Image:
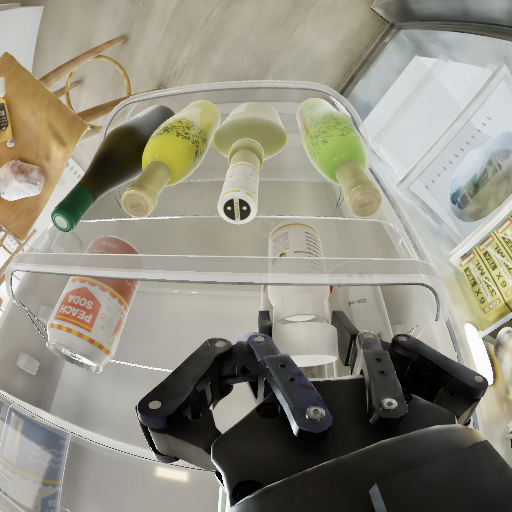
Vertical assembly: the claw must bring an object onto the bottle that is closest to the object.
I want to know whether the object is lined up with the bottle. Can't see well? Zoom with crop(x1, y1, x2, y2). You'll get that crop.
crop(240, 260, 350, 370)
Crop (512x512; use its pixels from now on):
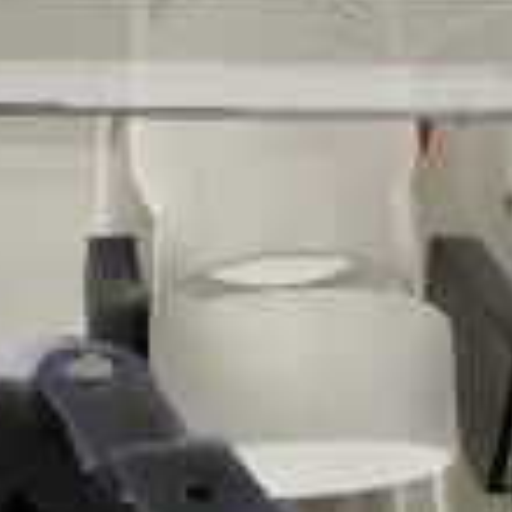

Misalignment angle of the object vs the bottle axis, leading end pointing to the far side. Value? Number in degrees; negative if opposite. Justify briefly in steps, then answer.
Leading end at x=288, y=339
10 mm back along its center line: x=290, y=410
If it were straight, that would be at x=291, y=407
The difference has a component of 4.7 px to the far side
At about 2.82 px/mm, that's 4.7 / 2.82 = 1.7 mm
Its tail end leans asin(1.7 / 10) = 10° that way, so its leading end points to the near side
Answer: -10

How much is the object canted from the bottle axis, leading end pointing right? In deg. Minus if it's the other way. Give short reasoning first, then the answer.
Leading end at x=288, y=339
10 mm back along its center line: x=290, y=410
If it were straight, that would be at x=291, y=407
The difference has a component of 0.7 px left
At about 7.55 px/mm, that's 0.7 / 7.55 = 0.1 mm
Its tail end leans asin(0.1 / 10) = 1° that way, so its leading end points right
Answer: 1
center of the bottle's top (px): x=286, y=318
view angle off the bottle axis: 63°
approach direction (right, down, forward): [0.05, -0.73, 0.68]
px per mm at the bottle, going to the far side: 3.1
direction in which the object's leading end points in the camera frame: [0.03, -0.83, 0.55]
